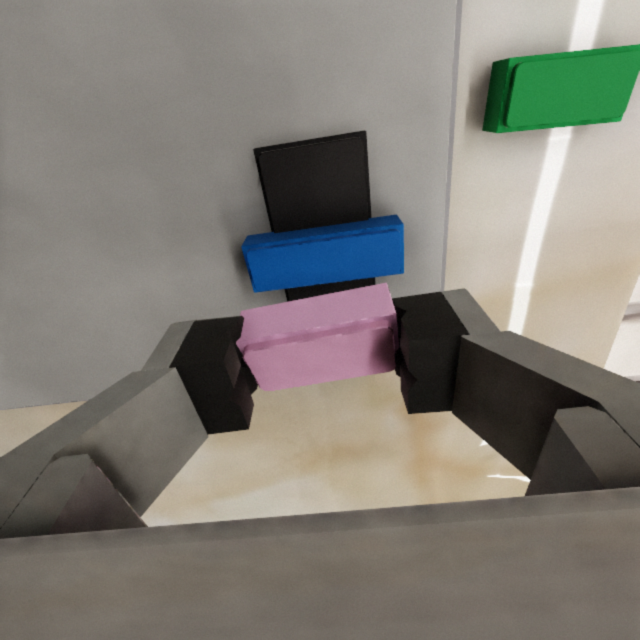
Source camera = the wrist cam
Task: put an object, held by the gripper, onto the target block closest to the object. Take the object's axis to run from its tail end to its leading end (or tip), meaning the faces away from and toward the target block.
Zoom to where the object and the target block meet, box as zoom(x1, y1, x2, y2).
zoom(200, 170, 490, 460)
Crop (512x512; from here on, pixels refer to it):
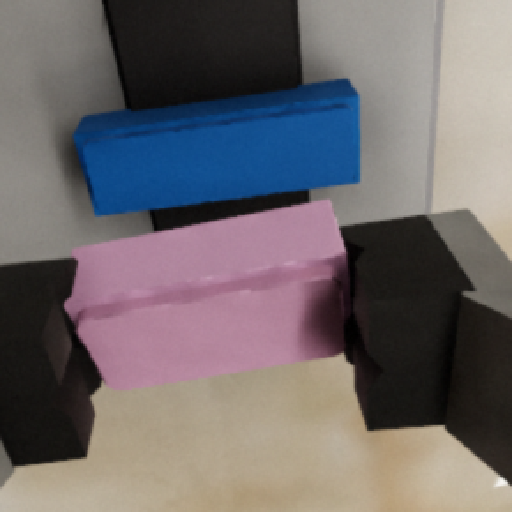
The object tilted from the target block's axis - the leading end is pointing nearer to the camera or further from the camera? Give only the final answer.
nearer
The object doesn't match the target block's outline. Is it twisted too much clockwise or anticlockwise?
anticlockwise
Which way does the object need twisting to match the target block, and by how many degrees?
Clockwise, 4°
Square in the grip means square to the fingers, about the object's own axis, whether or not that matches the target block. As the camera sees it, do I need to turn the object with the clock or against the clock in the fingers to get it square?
with
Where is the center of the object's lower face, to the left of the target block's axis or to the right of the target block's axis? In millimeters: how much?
1.7 mm left
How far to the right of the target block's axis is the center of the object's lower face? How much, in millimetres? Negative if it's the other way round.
-1.7
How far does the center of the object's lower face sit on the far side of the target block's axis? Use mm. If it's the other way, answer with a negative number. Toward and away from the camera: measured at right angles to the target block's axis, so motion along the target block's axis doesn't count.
+1.9
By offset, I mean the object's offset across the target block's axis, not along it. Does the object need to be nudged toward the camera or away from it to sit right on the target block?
Toward it
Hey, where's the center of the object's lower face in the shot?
x=211, y=271
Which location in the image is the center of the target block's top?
x=220, y=164
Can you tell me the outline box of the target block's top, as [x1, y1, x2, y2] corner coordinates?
[77, 104, 356, 217]
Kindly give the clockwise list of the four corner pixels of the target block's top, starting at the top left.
x=77, y=143, x=356, y=104, x=356, y=183, x=97, y=217
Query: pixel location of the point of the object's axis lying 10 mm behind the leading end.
x=214, y=329
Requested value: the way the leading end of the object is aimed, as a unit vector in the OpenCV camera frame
[-0.04, -0.67, 0.74]
